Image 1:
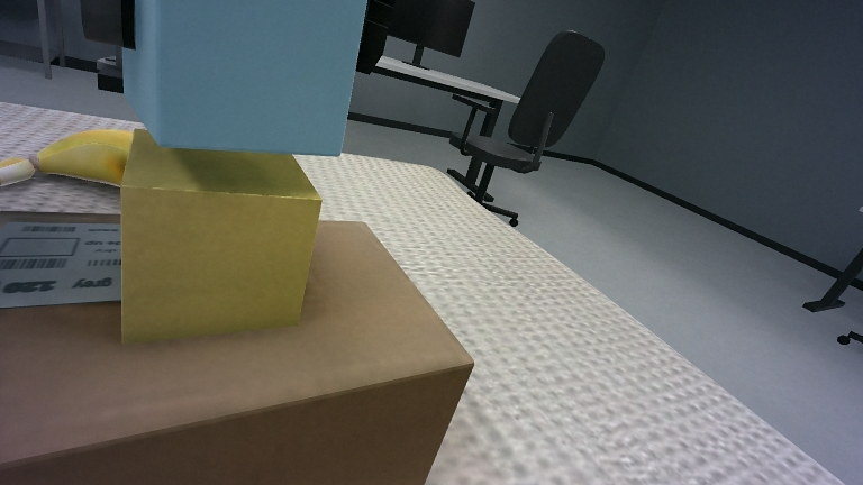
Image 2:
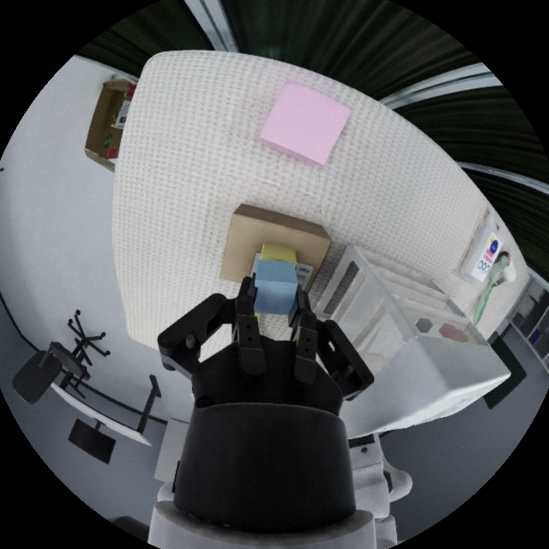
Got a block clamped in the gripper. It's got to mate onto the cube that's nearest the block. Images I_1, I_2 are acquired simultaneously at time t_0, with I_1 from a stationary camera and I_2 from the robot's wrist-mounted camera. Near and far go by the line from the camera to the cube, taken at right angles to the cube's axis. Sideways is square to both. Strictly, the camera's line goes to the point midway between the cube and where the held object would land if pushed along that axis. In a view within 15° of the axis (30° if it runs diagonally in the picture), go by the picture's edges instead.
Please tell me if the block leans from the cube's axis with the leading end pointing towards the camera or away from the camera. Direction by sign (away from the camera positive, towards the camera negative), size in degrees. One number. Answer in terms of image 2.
-1

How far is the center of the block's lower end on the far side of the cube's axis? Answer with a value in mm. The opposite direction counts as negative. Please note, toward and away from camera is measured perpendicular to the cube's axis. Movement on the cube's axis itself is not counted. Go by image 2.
-2

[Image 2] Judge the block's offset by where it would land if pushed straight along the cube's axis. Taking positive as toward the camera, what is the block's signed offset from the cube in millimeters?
+2 mm

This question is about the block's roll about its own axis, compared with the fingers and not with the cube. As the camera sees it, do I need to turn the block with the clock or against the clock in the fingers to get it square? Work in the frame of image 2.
with

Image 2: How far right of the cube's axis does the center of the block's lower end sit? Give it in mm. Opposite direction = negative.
0

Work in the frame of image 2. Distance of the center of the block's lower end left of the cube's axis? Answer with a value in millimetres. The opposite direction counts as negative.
0

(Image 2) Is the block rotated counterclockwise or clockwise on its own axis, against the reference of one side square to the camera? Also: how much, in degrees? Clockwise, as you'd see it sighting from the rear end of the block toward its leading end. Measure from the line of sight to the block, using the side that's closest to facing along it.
5° clockwise

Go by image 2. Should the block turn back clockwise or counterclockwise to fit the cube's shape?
clockwise

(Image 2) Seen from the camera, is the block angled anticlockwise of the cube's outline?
Yes
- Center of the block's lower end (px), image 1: (233, 127)
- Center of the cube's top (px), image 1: (224, 162)
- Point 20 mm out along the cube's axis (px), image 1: (231, 69)
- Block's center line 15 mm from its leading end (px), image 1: (238, 53)
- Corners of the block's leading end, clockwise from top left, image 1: (123, 97), (278, 115), (341, 158), (157, 148)
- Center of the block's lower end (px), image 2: (274, 276)
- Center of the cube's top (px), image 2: (274, 273)
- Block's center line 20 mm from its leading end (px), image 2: (274, 288)
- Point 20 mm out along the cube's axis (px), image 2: (274, 284)
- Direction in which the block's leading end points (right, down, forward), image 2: [0.00, -0.52, 0.85]
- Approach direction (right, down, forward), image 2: [0.00, -0.50, 0.86]
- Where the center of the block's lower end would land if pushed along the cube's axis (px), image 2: (274, 271)
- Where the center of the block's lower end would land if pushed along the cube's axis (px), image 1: (230, 165)
